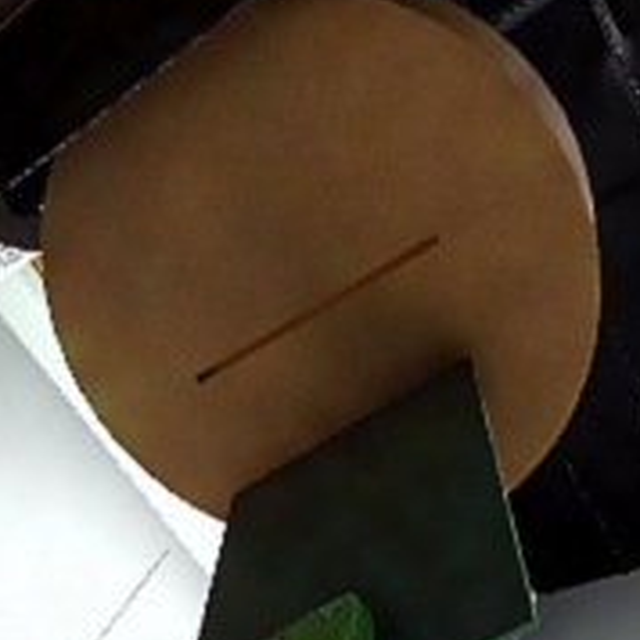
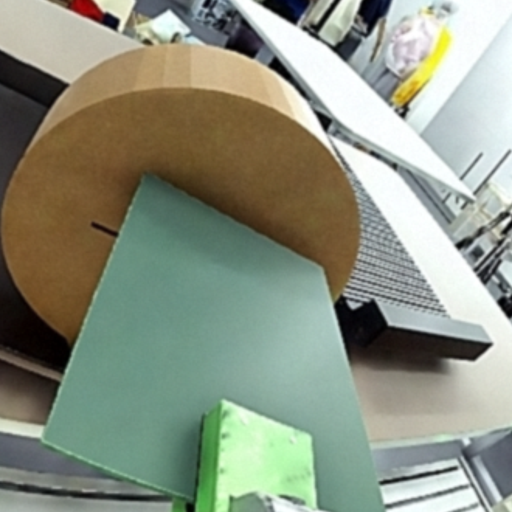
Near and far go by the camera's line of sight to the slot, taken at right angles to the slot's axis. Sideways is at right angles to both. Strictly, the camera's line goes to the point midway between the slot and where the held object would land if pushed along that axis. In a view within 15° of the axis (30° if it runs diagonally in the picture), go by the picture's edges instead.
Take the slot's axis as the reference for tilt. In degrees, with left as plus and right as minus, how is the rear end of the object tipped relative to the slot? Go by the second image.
+4.5°

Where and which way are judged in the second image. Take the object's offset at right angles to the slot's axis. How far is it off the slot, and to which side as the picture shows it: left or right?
23.5 mm to the right

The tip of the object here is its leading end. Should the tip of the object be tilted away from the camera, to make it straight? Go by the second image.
No

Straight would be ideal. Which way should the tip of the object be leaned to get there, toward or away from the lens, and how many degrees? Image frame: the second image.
Toward the lens, 8.5°

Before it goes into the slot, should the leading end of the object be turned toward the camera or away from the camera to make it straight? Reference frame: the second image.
toward

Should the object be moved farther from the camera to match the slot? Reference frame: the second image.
Yes
